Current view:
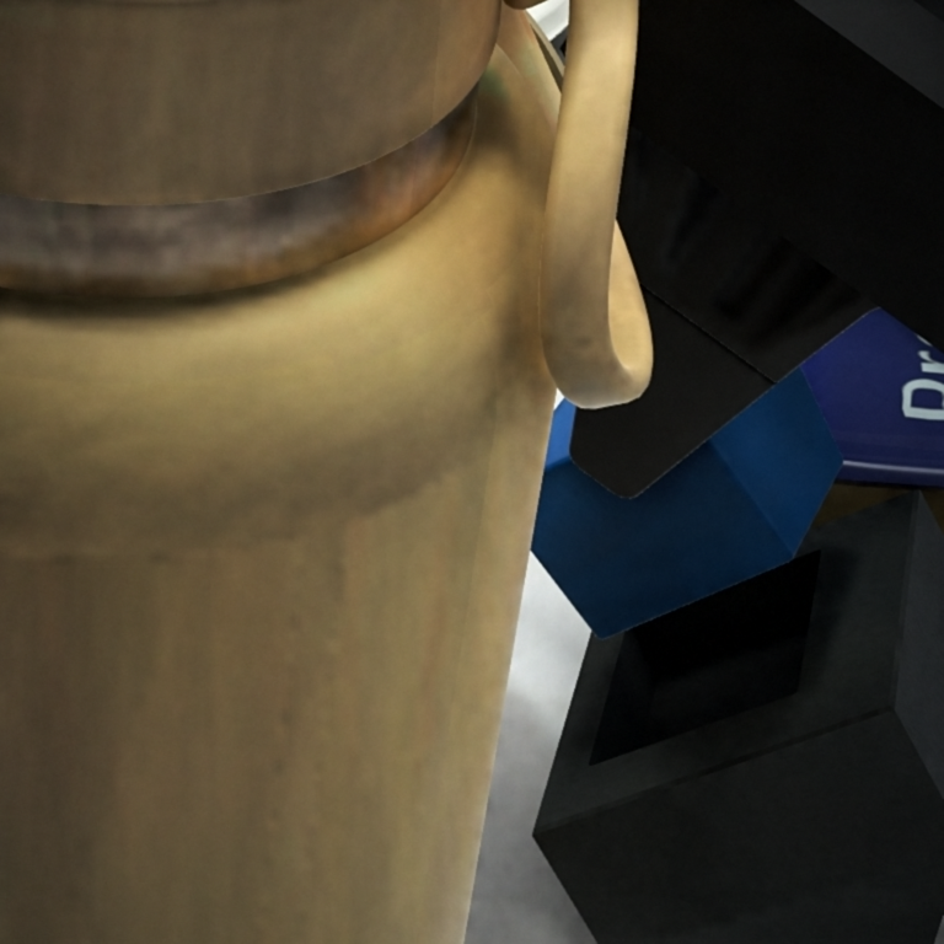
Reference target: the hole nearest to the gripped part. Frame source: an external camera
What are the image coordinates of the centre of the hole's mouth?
(707,654)
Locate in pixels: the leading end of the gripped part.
(724,551)
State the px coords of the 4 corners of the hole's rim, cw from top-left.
(627,620), (821,548), (797,692), (587,767)
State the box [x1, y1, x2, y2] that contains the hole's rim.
[587, 548, 821, 767]
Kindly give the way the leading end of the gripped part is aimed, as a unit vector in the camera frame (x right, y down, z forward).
[0.50, 0.84, 0.20]
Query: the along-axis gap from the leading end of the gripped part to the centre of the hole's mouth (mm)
16
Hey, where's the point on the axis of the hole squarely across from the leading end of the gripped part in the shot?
(659,569)
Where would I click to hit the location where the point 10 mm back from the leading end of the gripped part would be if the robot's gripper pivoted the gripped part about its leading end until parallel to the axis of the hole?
(694,496)
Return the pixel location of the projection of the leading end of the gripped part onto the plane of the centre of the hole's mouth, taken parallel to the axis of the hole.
(772,637)
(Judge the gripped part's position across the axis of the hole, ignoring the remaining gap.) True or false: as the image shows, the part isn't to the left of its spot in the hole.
True
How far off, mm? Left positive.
-10 mm
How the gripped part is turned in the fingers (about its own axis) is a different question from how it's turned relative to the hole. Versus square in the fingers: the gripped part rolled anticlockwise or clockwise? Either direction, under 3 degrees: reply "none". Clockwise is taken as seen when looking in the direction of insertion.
none
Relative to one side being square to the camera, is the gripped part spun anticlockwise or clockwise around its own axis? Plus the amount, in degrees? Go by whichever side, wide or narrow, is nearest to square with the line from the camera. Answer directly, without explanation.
24 degrees clockwise
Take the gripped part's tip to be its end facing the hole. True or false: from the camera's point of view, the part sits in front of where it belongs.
True
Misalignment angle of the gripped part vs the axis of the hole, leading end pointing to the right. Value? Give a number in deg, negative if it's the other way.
1
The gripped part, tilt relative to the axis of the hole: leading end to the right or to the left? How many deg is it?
1 degree right
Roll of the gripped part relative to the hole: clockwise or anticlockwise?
Clockwise
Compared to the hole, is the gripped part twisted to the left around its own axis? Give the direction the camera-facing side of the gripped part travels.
Yes
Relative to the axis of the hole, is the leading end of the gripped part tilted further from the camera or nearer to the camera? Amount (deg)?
8 degrees nearer
